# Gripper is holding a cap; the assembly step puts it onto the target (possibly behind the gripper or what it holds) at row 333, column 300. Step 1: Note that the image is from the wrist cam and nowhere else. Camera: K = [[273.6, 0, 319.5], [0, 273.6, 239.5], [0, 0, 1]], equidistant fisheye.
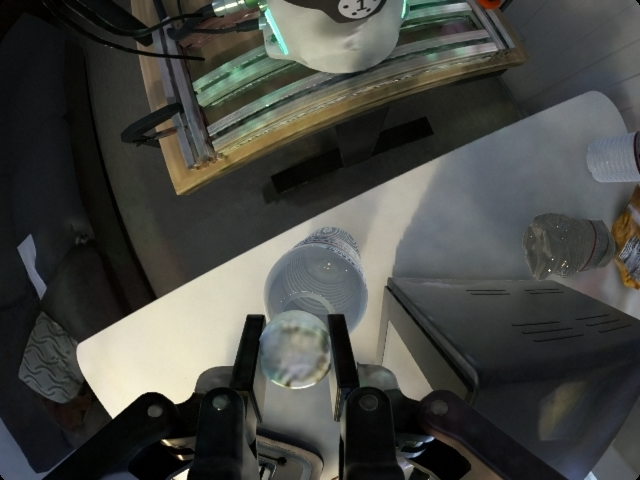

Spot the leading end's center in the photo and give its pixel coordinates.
(295, 343)

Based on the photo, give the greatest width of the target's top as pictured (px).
55 px

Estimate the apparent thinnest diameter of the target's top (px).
47 px

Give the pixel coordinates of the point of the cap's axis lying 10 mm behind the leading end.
(295, 352)

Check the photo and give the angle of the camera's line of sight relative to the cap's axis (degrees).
20.7°

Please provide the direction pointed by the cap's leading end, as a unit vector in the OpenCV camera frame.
[-0.07, 0.02, 1.00]

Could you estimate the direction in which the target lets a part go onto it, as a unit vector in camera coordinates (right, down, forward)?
[0.11, -0.13, 0.99]

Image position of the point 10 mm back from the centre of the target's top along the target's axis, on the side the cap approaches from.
(296, 344)

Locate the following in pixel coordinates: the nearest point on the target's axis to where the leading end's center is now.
(295, 348)

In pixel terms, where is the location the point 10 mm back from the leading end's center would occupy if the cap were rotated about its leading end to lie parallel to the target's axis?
(290, 356)

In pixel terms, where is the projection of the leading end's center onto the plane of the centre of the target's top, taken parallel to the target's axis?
(301, 328)

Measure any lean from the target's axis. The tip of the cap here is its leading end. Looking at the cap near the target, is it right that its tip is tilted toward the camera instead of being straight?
No

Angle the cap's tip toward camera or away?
toward

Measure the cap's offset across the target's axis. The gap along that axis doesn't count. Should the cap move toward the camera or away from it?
away

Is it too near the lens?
Yes

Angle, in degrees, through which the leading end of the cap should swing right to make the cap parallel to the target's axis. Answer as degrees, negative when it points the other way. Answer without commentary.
6.5

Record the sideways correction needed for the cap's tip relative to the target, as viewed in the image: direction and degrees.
Right, 6.5°

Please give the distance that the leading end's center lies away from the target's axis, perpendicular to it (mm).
2.3 mm
